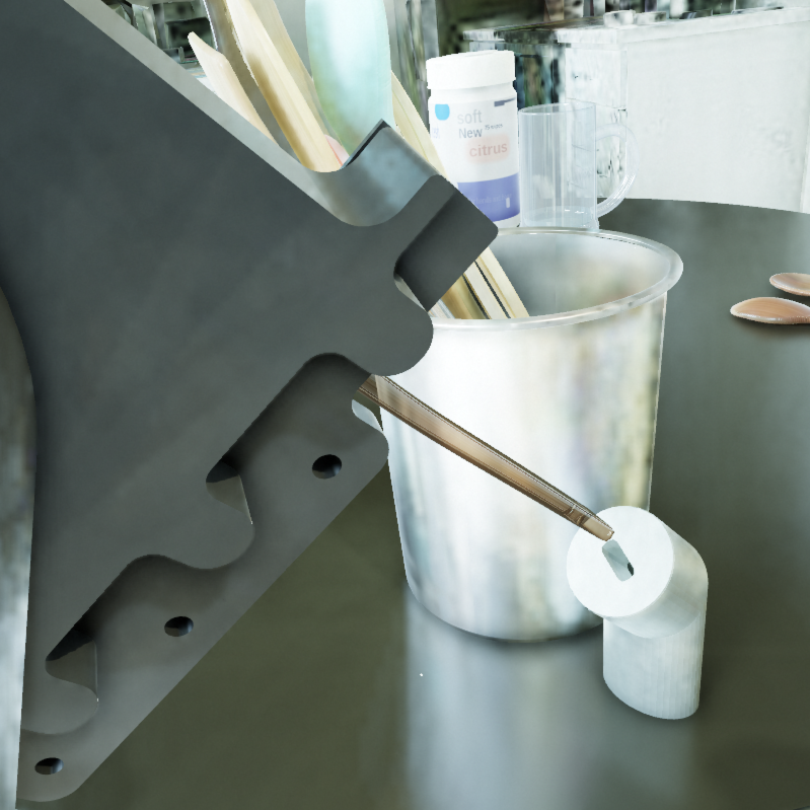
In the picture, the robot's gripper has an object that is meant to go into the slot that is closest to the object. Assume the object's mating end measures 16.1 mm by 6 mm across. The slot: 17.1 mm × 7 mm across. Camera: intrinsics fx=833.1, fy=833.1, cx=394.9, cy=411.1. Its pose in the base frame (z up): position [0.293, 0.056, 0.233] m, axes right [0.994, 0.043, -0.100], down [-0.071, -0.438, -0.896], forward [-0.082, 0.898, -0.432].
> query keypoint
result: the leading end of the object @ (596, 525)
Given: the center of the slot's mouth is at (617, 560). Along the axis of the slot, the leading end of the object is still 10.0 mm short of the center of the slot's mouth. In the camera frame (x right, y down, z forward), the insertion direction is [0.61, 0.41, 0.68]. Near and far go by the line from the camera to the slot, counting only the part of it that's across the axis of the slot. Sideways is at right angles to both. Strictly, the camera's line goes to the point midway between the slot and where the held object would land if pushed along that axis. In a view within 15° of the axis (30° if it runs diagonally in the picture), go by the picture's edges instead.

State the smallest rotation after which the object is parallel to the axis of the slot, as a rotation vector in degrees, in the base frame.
[-5, -2, -5]

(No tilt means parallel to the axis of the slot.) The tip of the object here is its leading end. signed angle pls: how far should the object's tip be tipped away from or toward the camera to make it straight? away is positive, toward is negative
-7.2°

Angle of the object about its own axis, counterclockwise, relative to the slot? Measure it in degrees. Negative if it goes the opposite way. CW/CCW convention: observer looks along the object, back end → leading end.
17.2

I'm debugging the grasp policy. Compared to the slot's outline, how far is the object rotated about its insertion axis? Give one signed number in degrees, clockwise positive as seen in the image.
-17.2°

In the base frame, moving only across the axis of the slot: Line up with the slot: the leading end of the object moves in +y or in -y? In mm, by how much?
9.6 mm -y

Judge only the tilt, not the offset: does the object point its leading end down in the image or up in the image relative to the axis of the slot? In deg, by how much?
1.4° up

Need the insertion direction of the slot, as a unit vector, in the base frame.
[0.52, 0.46, -0.72]

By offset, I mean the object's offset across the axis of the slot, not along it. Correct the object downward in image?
Yes

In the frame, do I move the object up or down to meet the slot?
down

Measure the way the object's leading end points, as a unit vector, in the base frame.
[0.46, 0.57, -0.68]

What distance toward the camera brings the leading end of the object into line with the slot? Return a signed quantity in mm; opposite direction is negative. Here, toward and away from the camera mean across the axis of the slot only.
9.0

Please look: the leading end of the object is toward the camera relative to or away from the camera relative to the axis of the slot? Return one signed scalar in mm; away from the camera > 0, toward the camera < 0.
9.0

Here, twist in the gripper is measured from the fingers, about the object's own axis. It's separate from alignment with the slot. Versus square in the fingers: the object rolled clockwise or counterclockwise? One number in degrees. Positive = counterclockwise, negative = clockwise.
10.2

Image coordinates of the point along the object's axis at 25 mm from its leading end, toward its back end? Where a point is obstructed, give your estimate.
(570, 509)

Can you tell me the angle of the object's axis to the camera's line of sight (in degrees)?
24.4

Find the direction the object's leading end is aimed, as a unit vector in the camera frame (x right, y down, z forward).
[0.55, 0.33, 0.77]
